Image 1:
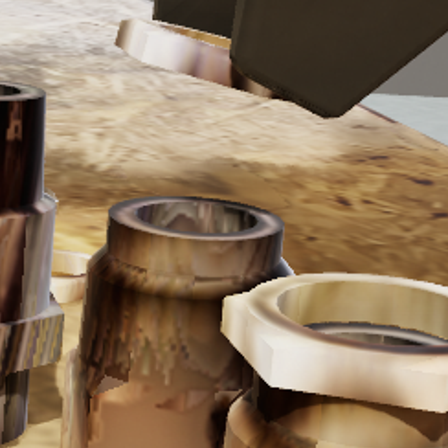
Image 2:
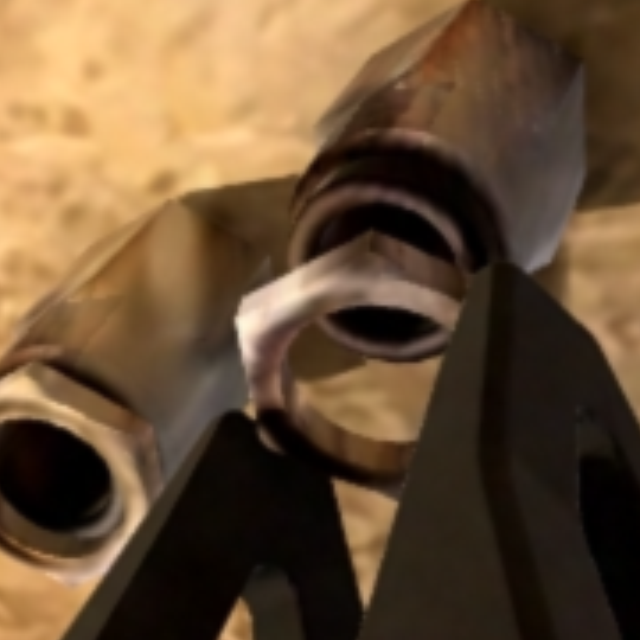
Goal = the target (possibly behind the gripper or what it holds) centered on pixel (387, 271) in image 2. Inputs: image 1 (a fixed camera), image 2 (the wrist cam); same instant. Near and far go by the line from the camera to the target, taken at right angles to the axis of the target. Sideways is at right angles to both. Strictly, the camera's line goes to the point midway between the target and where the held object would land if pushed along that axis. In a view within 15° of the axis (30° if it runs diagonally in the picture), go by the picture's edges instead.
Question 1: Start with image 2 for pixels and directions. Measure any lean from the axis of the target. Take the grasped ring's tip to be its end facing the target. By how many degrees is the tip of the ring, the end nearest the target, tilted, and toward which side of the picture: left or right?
10° to the left
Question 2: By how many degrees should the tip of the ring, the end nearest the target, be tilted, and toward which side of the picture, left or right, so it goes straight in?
10° to the right
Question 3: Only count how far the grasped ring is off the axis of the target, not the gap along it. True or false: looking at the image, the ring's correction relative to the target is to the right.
False
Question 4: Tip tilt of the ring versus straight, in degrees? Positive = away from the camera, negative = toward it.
-5°
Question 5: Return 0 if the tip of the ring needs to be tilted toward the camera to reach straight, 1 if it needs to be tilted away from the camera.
1
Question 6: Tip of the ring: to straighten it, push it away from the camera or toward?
Away
